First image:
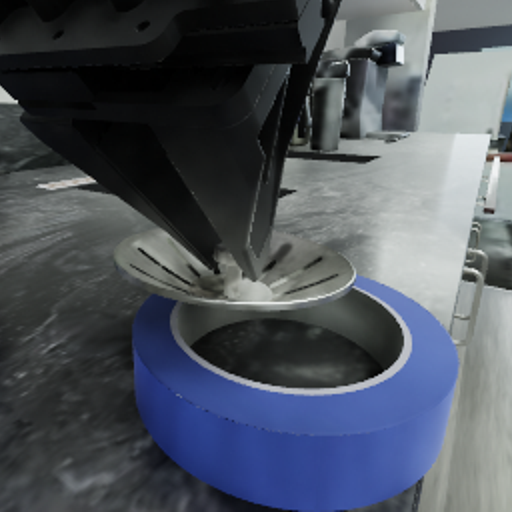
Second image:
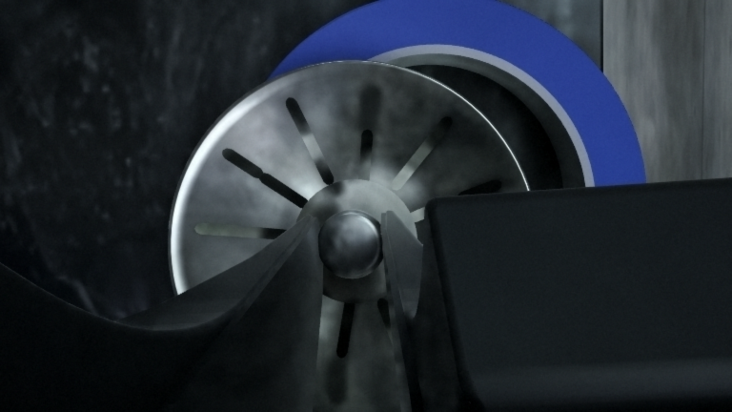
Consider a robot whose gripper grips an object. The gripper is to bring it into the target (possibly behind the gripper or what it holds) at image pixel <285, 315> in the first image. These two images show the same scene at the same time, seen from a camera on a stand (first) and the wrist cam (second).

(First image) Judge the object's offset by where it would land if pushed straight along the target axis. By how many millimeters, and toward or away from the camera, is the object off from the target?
3.3 mm away from the camera.
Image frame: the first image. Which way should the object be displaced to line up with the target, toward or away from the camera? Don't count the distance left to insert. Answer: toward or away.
toward
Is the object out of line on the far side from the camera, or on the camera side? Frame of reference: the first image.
On the far side from the camera, 3.3 mm.
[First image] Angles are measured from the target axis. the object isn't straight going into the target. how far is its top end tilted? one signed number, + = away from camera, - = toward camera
+3°
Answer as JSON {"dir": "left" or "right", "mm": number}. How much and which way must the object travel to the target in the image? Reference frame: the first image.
{"dir": "right", "mm": 20.0}
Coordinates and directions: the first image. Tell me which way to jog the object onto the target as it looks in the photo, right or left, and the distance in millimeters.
Right, 20.0 millimeters
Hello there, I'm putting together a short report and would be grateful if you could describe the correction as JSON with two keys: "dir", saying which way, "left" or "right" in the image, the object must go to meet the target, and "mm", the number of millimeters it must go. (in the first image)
{"dir": "right", "mm": 20.0}
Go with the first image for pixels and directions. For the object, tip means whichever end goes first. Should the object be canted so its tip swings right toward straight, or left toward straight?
Right
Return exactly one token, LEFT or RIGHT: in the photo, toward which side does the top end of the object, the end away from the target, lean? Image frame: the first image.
RIGHT
